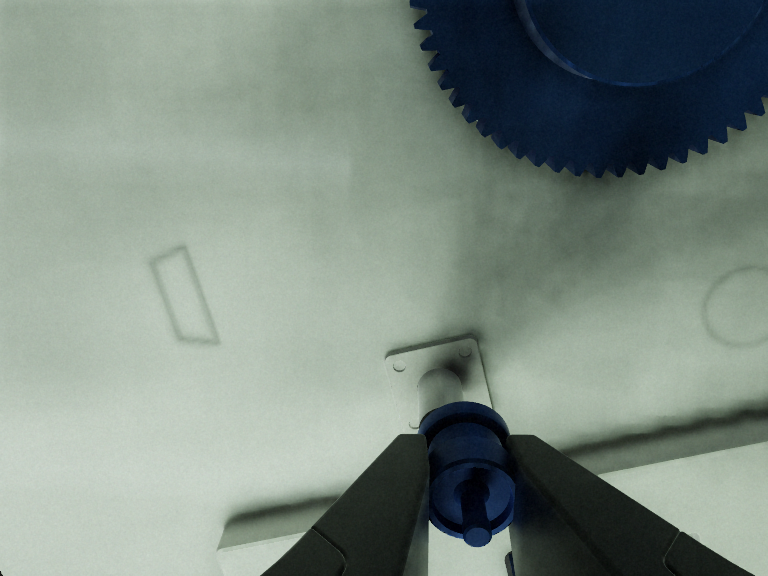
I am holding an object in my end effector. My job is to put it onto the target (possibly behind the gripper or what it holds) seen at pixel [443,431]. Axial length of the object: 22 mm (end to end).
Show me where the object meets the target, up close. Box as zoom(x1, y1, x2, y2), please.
zoom(350, 306, 620, 576)
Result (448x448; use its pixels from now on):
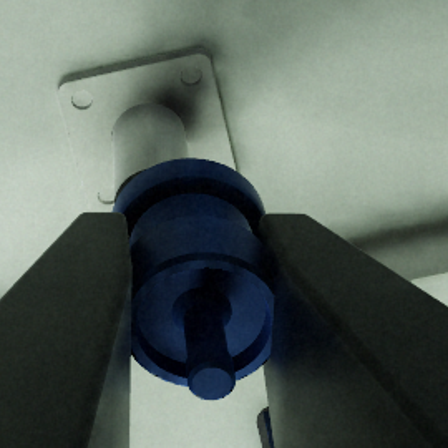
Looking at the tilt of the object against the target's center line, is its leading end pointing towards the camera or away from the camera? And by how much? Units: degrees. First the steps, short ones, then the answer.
If it were straight, the object would be seen about 31° from end-on
It's seen about 33° from end-on
Its tail end leans 33 - 31 = 2° away from the camera, so its leading end points towards the camera
Answer: 2 degrees towards
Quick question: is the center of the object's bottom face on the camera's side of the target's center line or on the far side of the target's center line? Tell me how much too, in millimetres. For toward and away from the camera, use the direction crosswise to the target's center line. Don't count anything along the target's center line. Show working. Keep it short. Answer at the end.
Leading end at (187, 223), target at (155, 208)
Gap along the axis ≈ 6.5 mm
Pushed straight on, it lands at (182, 189)
Its miss has a component of 15.9 px towards the camera
Scale that way ≈ 8.8 px/mm
Offset = 15.9 / 8.8 = 1.8 mm
Answer: 1.8 mm to the camera's side
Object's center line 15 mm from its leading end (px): (201, 322)
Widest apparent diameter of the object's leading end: 157 px
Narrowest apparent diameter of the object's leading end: 132 px
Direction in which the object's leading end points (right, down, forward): [0.02, -0.35, 0.94]
